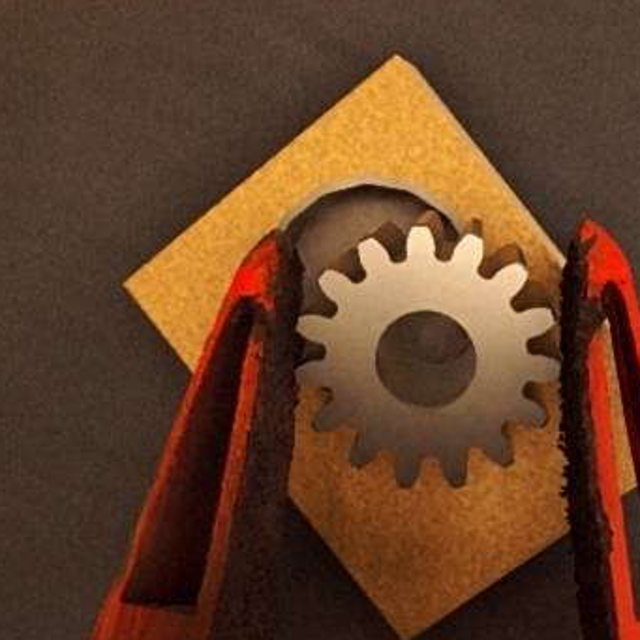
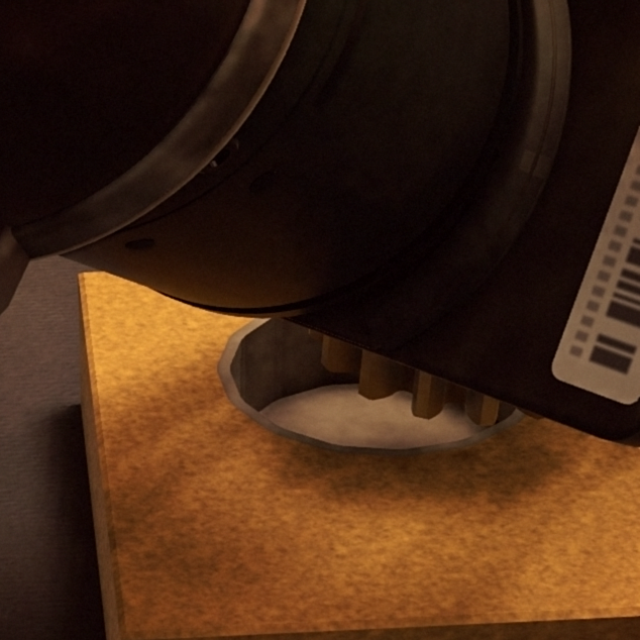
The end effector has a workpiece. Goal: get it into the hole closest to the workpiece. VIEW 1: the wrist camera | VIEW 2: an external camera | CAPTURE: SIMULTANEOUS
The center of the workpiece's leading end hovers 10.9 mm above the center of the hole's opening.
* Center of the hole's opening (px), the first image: (371, 291)
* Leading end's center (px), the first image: (436, 323)
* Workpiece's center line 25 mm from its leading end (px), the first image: (425, 359)
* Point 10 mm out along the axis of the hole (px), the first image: (360, 301)
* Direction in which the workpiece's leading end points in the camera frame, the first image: [0.06, -0.09, 0.99]
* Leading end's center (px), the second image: (460, 343)
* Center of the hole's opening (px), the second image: (380, 369)
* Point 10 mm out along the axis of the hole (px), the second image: (382, 309)
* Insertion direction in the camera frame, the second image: [0.01, 0.86, 0.51]
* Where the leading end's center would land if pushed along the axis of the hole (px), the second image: (456, 409)
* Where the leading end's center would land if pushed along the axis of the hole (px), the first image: (443, 311)
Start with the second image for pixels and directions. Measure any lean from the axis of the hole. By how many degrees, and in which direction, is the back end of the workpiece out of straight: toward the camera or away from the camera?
2°, toward the camera
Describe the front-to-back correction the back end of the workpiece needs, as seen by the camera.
Leaning away from the camera
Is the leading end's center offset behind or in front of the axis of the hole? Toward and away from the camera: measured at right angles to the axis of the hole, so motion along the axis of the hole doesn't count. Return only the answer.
In front
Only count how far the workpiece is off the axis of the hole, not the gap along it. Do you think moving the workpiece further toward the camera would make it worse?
Yes
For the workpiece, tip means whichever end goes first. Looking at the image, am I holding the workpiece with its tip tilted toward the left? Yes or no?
Yes
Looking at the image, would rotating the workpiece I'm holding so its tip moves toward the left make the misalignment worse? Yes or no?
Yes
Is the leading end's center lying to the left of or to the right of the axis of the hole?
Right
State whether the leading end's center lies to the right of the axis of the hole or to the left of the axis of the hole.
Right
